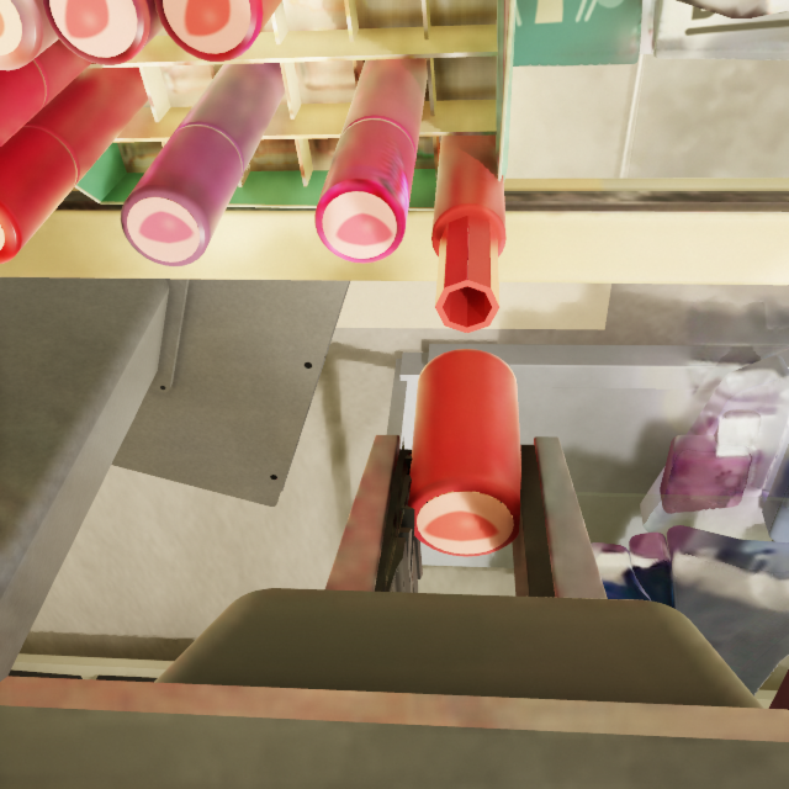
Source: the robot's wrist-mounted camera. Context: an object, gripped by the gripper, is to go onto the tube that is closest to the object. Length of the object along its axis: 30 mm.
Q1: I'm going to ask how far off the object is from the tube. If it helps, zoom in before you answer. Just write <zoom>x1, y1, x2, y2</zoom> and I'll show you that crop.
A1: <zoom>340, 230, 760, 650</zoom>
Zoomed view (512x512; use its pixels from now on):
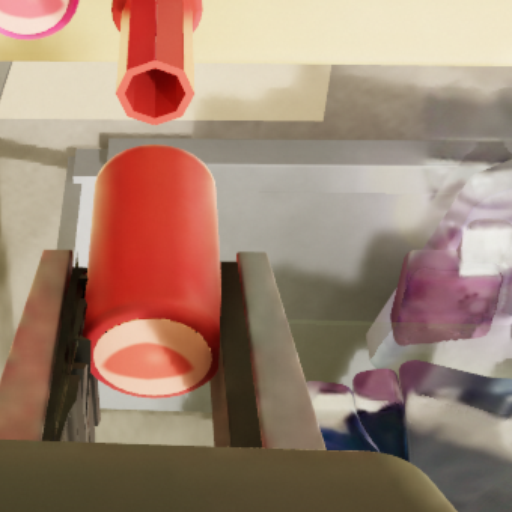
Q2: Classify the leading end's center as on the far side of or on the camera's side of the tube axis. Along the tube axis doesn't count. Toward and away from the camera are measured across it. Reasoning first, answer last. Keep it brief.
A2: Leading end at (154, 190), tube at (154, 94)
Gap along the axis ≈ 28.9 mm
Pushed straight on, it lands at (157, 76)
Its miss has a component of 17.8 px towards the camera
Scale that way ≈ 5.1 px/mm
Offset = 17.8 / 5.1 = 3.5 mm
So: Camera's side
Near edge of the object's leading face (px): (155, 142)
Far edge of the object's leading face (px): (153, 234)
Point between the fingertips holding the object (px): (153, 318)
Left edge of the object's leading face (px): (94, 189)
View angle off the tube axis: 34°
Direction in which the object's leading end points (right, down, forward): [0.08, -0.66, 0.75]
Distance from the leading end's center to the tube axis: 3.5 mm
